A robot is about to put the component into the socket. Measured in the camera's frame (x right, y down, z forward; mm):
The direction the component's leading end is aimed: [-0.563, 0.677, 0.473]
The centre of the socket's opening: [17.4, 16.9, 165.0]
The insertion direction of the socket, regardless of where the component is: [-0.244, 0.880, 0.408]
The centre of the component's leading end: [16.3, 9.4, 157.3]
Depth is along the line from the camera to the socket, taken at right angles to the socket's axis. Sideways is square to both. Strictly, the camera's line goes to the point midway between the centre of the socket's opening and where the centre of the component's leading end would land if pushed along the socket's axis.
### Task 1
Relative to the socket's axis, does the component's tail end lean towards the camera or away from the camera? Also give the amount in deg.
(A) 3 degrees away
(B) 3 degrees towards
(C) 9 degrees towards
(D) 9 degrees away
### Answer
B

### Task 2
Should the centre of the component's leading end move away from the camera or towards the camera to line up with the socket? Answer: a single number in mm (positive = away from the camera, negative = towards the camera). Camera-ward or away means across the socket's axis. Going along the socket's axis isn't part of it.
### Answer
4.5

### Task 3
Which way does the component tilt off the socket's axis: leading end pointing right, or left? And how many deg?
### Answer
left, 22 degrees

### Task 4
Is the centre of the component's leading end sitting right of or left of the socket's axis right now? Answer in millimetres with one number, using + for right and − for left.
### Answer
-2.4
